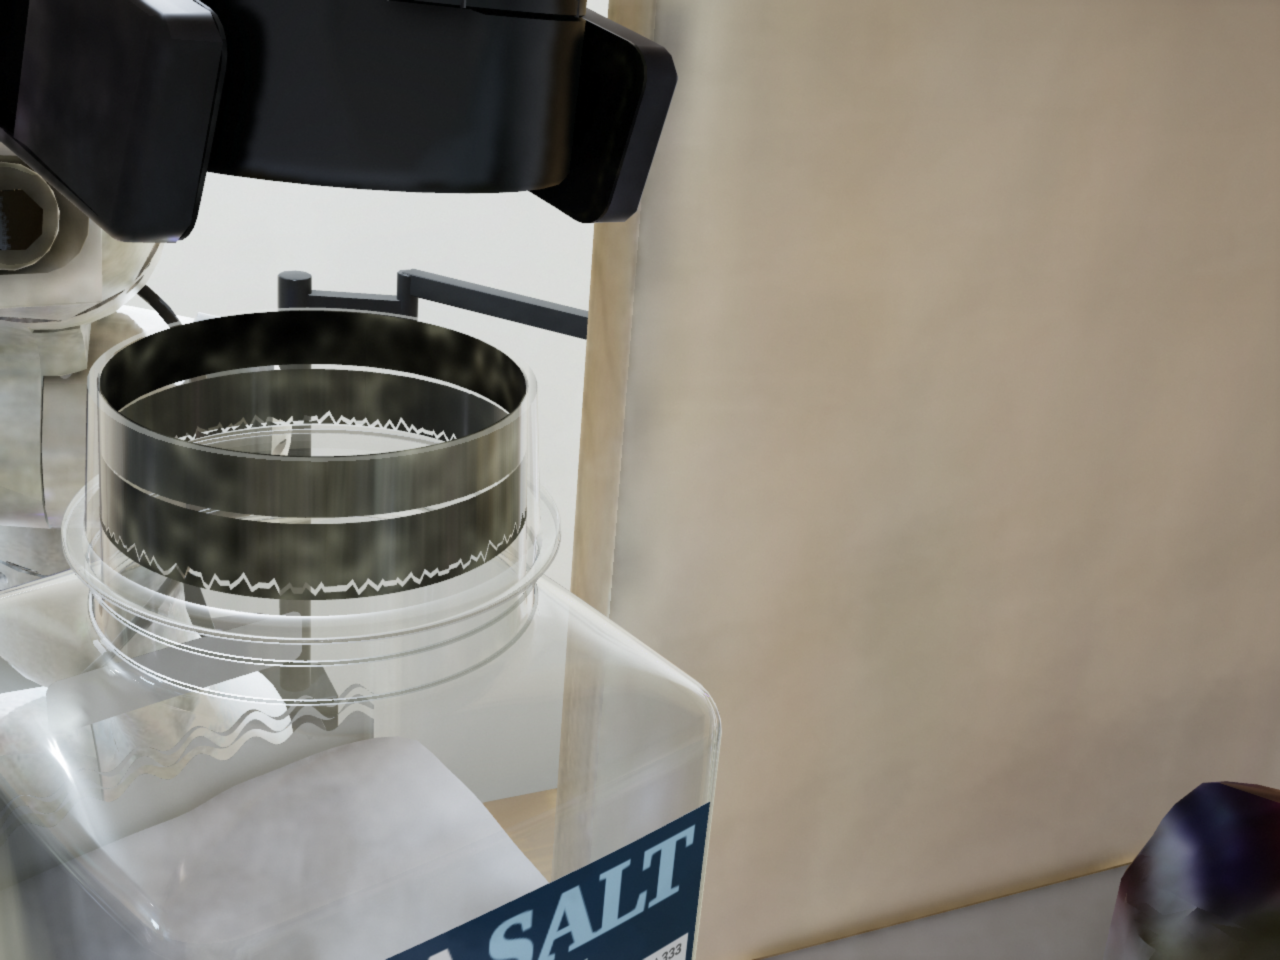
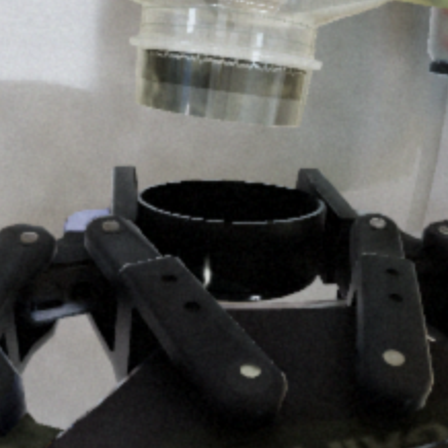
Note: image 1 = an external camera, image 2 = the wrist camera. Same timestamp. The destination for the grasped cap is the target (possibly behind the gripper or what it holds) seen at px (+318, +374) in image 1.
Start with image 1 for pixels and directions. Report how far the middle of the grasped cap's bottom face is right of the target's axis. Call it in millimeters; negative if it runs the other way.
0
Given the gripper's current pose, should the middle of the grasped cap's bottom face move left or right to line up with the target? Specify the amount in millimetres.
0 mm
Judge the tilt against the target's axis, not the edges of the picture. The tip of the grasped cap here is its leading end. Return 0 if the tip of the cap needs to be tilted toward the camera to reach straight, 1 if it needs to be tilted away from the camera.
1
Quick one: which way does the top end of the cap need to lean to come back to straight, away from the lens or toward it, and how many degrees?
Toward the lens, 5°
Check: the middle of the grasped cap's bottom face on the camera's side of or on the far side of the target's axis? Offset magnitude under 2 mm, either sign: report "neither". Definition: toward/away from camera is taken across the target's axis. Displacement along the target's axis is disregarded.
far side
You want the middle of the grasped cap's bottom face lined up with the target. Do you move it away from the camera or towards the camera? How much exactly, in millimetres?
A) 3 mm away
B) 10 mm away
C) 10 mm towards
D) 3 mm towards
C
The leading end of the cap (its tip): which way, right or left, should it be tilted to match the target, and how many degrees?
Right, 3°
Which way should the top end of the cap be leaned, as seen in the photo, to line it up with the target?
Left
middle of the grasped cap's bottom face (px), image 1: (322, 150)
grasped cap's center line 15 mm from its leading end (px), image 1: (330, 9)
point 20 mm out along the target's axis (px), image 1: (317, 196)
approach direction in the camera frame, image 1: [-0.08, 0.91, 0.40]
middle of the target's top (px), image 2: (217, 112)
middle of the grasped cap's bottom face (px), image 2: (230, 197)
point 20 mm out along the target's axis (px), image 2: (207, 179)
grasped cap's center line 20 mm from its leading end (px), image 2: (225, 264)
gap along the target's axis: 23 mm
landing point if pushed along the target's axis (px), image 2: (243, 118)
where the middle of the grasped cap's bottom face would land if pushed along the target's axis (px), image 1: (322, 345)
